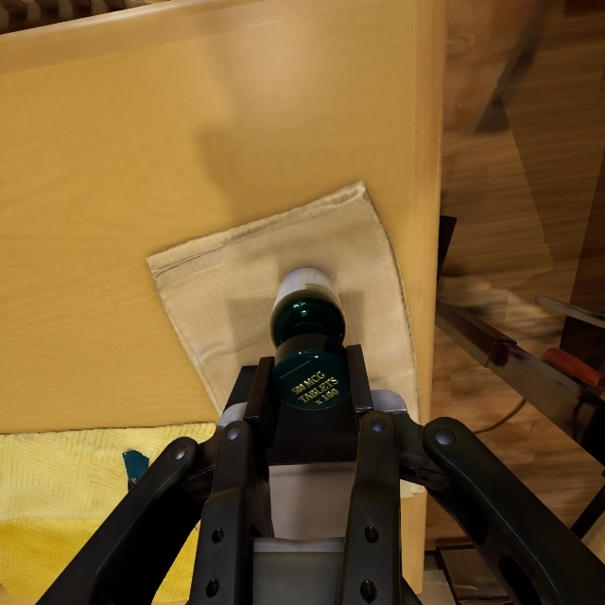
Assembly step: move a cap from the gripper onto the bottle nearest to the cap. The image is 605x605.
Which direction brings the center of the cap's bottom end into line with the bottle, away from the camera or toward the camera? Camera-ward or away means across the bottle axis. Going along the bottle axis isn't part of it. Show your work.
Leading end at (311, 363), bottle at (307, 349)
Gap along the axis ≈ 8.0 mm
Pushed straight on, it lands at (311, 355)
Its miss has a component of 5.7 px away from the camera
Scale that way ≈ 1.6 px/mm
Offset = 5.7 / 1.6 = 3.6 mm
So: Toward
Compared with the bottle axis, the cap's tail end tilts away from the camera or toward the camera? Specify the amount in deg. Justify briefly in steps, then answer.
Leading end at (311, 363)
10 mm back along its center line: (311, 378)
If it were straight, that would be at (311, 374)
The difference has a component of 3.4 px away from the camera
At about 1.75 px/mm, that's 3.4 / 1.75 = 1.9 mm
Its tail end leans asin(1.9 / 10) = 11° that way, so its leading end points toward the camera
So: 11 deg away
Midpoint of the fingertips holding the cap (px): (313, 363)
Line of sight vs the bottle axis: 30 deg
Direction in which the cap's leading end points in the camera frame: [0.02, -0.51, 0.86]
